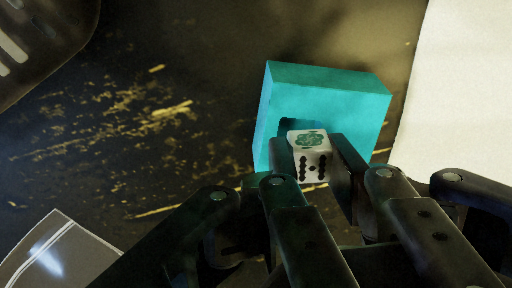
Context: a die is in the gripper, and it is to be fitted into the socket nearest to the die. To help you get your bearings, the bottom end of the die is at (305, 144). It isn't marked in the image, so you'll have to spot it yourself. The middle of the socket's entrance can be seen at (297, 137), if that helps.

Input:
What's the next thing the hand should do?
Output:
Swing the die's tail end 3 degrees toward the camera, pivoting on its leading end. Roll it 9 degrees clockwise, as seen from its tail end. Shift the die 2 mm left and 2 mm toward the camera. Then push it straight in.
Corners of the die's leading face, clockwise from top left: (286, 129), (325, 127), (322, 158), (285, 160)
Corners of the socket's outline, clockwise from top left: (280, 116), (322, 121), (313, 157), (272, 153)
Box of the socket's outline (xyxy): [272, 116, 322, 157]
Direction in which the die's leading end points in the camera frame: [-0.09, -0.56, 0.82]
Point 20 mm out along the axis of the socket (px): (305, 164)
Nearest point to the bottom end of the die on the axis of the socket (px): (298, 141)
